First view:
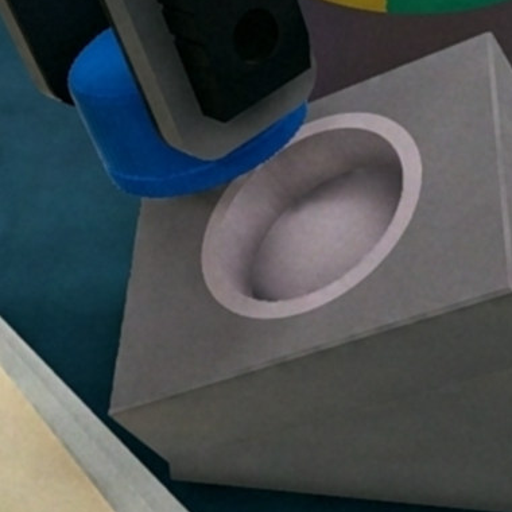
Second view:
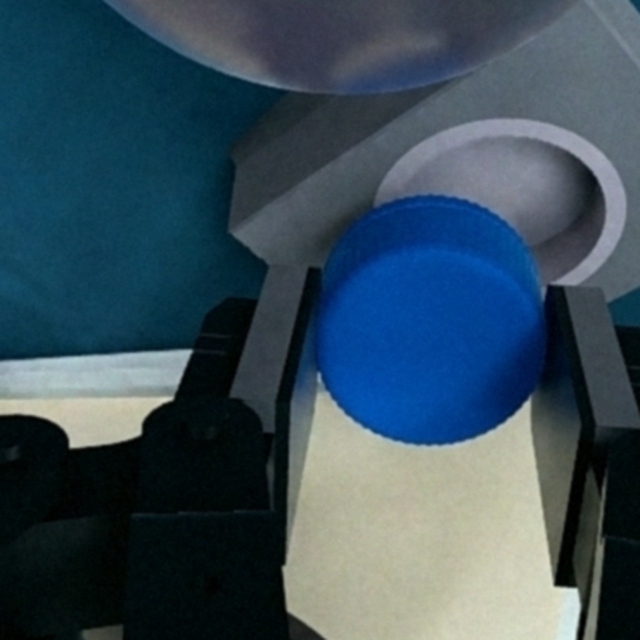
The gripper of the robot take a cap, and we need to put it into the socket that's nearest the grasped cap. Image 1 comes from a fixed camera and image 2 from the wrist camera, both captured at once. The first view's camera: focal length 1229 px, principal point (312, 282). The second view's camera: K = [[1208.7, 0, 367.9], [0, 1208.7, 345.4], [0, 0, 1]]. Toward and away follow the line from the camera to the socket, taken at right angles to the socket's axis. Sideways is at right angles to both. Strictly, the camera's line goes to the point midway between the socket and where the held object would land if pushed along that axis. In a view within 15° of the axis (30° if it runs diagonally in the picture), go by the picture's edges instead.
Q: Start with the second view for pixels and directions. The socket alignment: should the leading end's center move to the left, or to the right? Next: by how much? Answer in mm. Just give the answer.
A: 10.5 mm right
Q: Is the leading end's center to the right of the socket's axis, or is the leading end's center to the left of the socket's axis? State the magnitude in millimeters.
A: 10.5 mm left
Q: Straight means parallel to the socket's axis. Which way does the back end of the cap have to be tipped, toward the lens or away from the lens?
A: Away from the lens
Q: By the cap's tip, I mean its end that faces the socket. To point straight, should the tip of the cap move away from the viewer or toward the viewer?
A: toward
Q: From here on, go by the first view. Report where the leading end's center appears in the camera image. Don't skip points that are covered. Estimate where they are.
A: (208, 136)
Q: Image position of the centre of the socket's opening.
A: (307, 211)
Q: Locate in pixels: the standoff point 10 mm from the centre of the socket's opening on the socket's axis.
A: (272, 170)
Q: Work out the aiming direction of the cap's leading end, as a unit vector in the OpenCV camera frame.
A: [0.31, 0.77, 0.56]
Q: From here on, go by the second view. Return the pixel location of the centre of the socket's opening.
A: (498, 221)
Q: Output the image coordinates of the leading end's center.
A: (429, 295)
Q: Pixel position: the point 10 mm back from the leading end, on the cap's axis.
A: (429, 329)
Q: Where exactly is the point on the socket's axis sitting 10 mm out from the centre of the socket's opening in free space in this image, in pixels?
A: (502, 267)
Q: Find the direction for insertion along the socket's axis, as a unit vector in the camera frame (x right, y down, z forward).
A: [0.02, -0.74, 0.67]
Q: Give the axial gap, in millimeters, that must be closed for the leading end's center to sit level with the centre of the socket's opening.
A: 15.0 mm
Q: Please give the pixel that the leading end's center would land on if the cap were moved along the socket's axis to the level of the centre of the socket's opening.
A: (427, 223)
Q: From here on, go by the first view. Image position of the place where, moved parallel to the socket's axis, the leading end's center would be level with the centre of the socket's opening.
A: (261, 197)
